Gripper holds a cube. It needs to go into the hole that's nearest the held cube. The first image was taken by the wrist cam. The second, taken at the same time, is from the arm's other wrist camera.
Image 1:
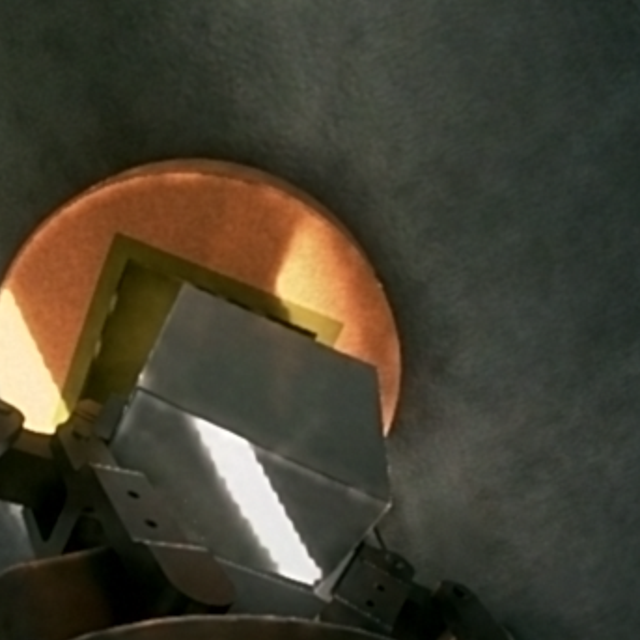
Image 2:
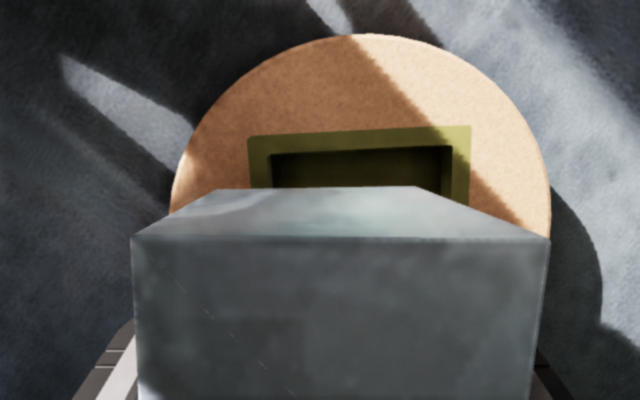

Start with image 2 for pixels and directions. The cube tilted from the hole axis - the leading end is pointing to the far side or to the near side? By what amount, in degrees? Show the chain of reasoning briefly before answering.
Leading end at (317, 282)
50 mm back along its center line: (319, 375)
If it were straight, that would be at (321, 380)
The difference has a component of 4.7 px to the near side
At about 3.95 px/mm, that's 4.7 / 3.95 = 1.2 mm
Its rear end leans asin(1.2 / 50) = 1° that way, so its leading end points to the far side
Answer: Far side, 1 deg
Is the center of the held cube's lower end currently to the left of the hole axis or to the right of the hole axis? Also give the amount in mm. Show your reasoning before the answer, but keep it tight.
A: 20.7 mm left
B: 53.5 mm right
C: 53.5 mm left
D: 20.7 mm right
Leading end at (317, 282), hole at (362, 239)
Gap along the axis ≈ 21.1 mm
Pushed straight in, it lands at (316, 260)
Its miss has a component of 49.7 px left
Scale that way ≈ 2.4 px/mm
Offset = 49.7 / 2.4 = 20.7 mm
Answer: A
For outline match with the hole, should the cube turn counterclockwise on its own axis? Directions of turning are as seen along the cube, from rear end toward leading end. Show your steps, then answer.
Across its leading end, its midline runs from (221, 284) to (412, 281)
Matched to the hole, that would run from (221, 287) to (412, 277)
So it's rolled about 2° clockwise
Answer: Yes
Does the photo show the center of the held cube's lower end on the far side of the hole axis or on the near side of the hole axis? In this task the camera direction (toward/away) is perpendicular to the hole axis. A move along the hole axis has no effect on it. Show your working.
Image 2: leading end at (317, 282), hole at (362, 239)
Image 1: leading end at (239, 409), hole at (187, 381)
Let g be the gap along the axis, d the offset away from image 2's camera, and s the offset to the right in image 2
s ≈ -20.7 mm
In image 2 it looks 7.6 mm out along the axis: 0.34 g + 0.92 d + 0.19 s = 7.6
In image 1 it looks 3.6 mm out along the axis: 0.47 g - 0.88 d + 0.1 s = 3.6
Solving: g = 21.0 mm, d = 4.8 mm
Answer: Far side
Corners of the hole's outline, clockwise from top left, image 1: (127, 256), (318, 333), (240, 488), (71, 420)
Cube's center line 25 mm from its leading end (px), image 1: (233, 450)
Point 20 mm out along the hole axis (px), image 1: (178, 406)
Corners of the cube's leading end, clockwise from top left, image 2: (214, 188), (416, 185), (409, 367), (226, 371)
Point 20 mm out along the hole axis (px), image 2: (370, 256)
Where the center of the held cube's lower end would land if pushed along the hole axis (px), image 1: (243, 382)
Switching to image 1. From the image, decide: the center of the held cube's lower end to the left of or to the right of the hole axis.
Right
